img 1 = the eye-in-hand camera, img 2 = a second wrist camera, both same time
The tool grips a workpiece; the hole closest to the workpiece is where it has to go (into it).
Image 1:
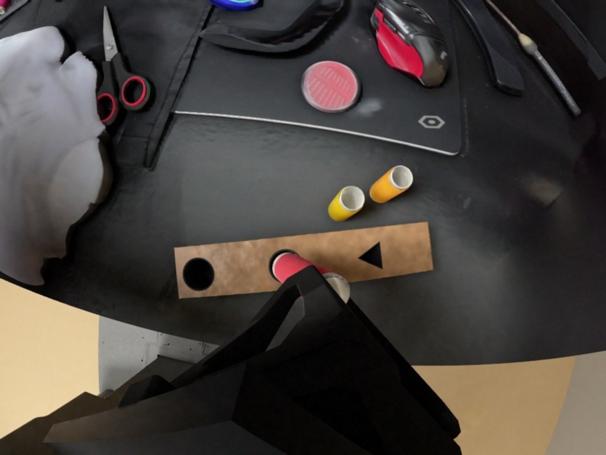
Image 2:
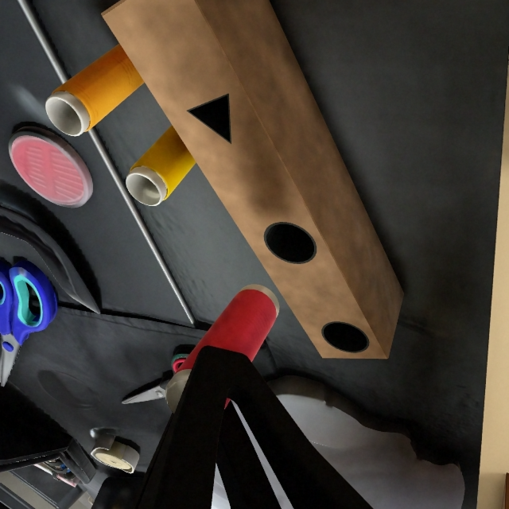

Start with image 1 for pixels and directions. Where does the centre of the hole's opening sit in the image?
(285, 266)
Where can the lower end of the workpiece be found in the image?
(286, 267)
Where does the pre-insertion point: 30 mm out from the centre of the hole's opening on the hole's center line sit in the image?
(285, 267)
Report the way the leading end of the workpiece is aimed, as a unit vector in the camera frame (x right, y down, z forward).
[-0.37, -0.08, 0.93]
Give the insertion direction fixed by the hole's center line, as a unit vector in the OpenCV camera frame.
[-0.05, 0.10, 0.99]
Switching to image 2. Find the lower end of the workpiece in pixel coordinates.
(258, 303)
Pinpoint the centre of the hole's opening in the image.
(289, 243)
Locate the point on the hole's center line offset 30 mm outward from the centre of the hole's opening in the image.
(264, 295)
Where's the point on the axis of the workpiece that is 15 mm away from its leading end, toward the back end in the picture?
(244, 324)
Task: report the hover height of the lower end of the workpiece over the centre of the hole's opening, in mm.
34.7
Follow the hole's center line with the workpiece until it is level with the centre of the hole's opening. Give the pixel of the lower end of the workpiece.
(288, 243)
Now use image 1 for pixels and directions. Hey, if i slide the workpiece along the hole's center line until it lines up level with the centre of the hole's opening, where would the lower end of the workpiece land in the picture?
(286, 265)
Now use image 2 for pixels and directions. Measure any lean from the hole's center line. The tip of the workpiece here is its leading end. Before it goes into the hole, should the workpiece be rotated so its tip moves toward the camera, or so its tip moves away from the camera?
It should be rotated so its tip moves toward the camera.
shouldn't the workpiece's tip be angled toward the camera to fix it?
yes
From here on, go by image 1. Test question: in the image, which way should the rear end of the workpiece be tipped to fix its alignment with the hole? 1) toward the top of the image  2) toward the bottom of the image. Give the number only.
1
